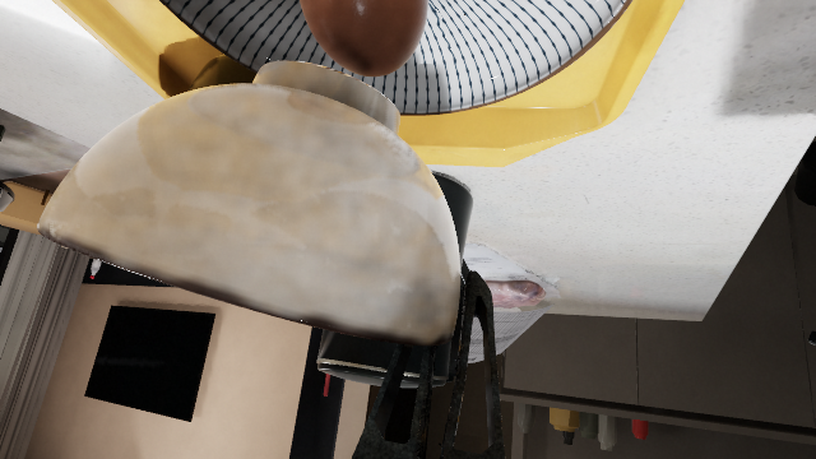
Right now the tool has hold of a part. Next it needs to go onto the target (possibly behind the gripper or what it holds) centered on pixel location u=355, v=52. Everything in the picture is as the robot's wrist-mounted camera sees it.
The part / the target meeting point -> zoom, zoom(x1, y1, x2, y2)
zoom(130, 0, 540, 410)
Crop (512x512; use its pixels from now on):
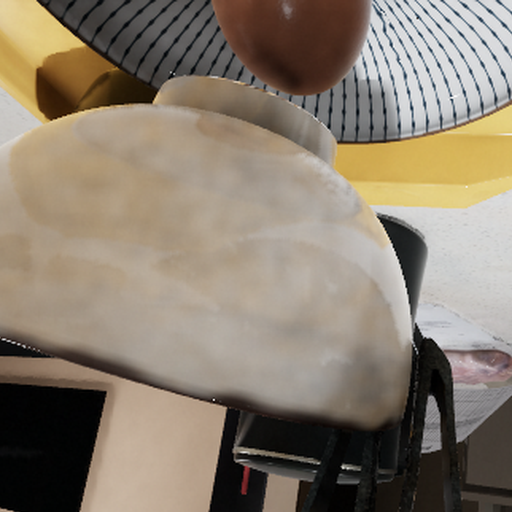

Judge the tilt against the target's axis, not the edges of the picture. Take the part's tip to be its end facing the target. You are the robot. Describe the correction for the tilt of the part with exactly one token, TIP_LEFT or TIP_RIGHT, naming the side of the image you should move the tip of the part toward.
TIP_LEFT

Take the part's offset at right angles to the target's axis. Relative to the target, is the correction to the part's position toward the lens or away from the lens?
Toward the lens

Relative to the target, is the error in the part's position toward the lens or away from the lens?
Away from the lens

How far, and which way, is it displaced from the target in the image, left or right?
4.9 mm left

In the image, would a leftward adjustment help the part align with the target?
No

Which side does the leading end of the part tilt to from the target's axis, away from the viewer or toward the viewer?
Toward

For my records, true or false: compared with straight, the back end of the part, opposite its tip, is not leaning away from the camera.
False

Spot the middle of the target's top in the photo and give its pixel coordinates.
(281, 65)

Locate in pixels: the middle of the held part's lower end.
(251, 120)

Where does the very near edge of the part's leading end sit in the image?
(254, 83)

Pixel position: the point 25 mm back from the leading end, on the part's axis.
(226, 211)

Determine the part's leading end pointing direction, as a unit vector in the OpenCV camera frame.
[0.24, -0.96, 0.11]

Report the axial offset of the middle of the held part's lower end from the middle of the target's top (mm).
15.1

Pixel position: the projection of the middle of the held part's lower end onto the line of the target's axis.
(272, 115)

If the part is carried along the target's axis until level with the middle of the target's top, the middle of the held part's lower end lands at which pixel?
(260, 71)
